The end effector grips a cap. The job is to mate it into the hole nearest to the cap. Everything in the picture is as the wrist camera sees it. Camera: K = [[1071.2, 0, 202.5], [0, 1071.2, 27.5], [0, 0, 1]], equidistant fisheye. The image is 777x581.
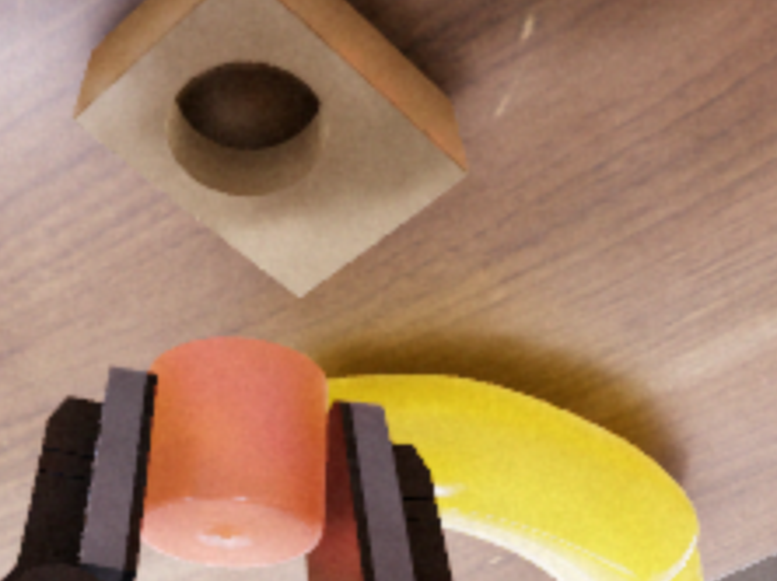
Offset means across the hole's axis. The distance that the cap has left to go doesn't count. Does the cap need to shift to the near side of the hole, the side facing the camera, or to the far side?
near

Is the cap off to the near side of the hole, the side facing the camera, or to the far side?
far

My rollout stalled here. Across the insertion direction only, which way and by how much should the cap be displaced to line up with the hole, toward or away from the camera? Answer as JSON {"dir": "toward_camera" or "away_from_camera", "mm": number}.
{"dir": "toward_camera", "mm": 17.0}

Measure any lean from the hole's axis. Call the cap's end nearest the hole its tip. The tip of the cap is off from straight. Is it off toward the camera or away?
toward

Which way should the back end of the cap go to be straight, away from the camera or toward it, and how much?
Toward the camera, 12 degrees.
